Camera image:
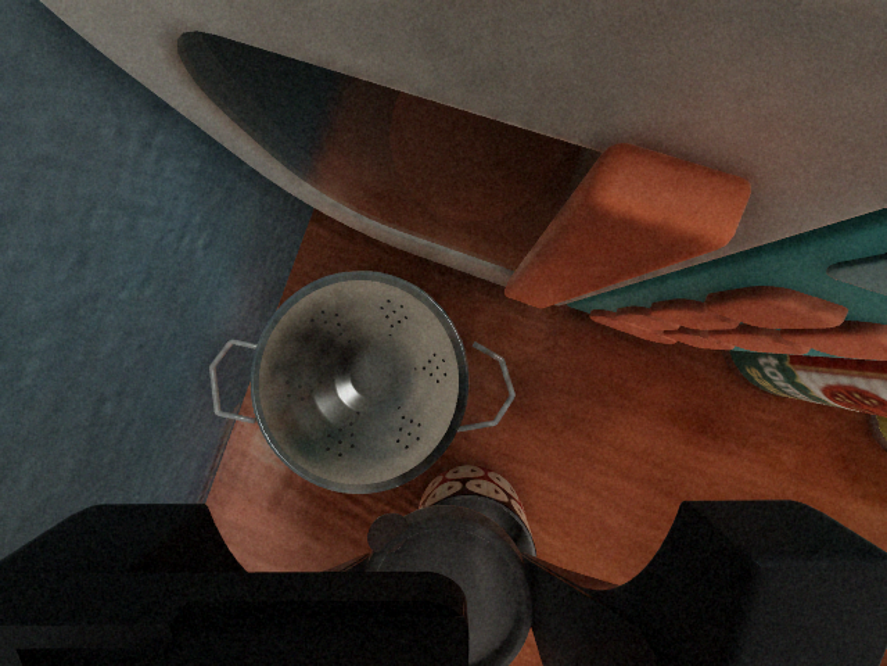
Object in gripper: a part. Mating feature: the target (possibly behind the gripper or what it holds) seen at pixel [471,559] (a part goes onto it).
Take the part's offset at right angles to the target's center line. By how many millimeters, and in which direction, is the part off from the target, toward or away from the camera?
6.0 mm toward the camera

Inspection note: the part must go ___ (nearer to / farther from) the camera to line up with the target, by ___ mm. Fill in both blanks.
Farther from, 6.0 mm

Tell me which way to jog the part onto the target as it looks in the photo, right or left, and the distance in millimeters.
Right, 10.9 millimeters

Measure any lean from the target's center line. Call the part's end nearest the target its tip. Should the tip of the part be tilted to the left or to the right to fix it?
The tip should be tilted to the right.

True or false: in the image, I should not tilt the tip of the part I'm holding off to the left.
True
